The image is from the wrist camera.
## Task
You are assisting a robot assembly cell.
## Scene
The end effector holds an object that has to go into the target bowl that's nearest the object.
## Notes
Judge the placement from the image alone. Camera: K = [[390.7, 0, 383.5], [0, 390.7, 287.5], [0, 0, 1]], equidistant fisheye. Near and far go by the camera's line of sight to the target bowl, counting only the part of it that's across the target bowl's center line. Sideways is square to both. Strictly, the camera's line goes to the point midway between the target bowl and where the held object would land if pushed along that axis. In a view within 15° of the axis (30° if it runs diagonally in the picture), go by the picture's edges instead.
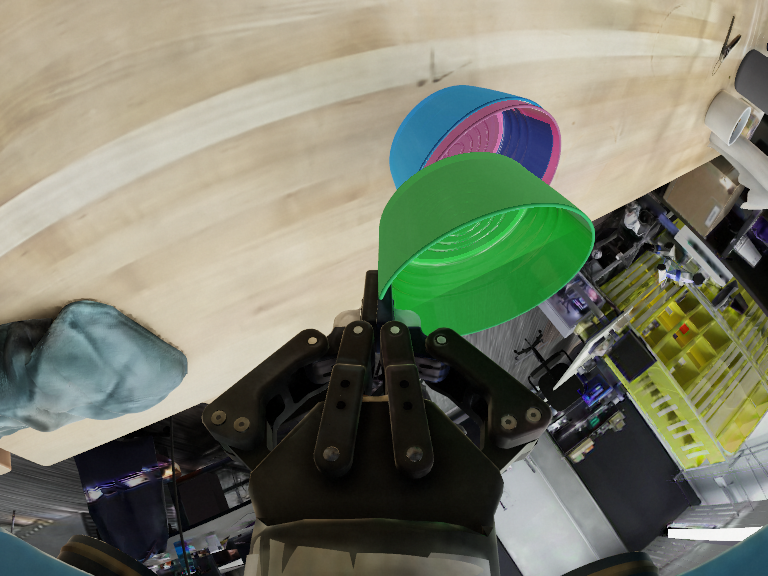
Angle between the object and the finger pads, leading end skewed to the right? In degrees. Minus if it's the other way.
-13
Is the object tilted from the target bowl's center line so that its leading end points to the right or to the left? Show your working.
Leading end at (458, 213)
50 mm back along its center line: (491, 286)
If it were straight, that would be at (513, 274)
The difference has a component of 23.4 px to the left
At about 1.96 px/mm, that's 23.4 / 1.96 = 11.9 mm
Its rear end leans asin(11.9 / 50) = 14° that way, so its leading end points to the right
Answer: right
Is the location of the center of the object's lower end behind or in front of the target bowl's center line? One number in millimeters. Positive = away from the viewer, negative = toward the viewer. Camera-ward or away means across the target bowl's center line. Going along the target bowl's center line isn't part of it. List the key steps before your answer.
Leading end at (458, 213), target bowl at (495, 188)
Gap along the axis ≈ 11.9 mm
Pushed straight in, it lands at (446, 200)
Its miss has a component of 25.5 px toward the viewer
Scale that way ≈ 0.93 px/mm
Offset = 25.5 / 0.93 = 27.4 mm
Answer: -27.4
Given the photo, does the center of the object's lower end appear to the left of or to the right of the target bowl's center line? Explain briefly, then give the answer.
Leading end at (458, 213), target bowl at (495, 188)
Gap along the axis ≈ 11.9 mm
Pushed straight in, it lands at (446, 200)
Its miss has a component of 43.1 px to the left
Scale that way ≈ 1.61 px/mm
Offset = 43.1 / 1.61 = 26.8 mm
Answer: left
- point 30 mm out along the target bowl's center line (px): (525, 218)
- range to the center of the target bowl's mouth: 25.4 cm
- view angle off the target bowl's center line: 57°
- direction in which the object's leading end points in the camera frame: [-0.24, -0.83, 0.50]
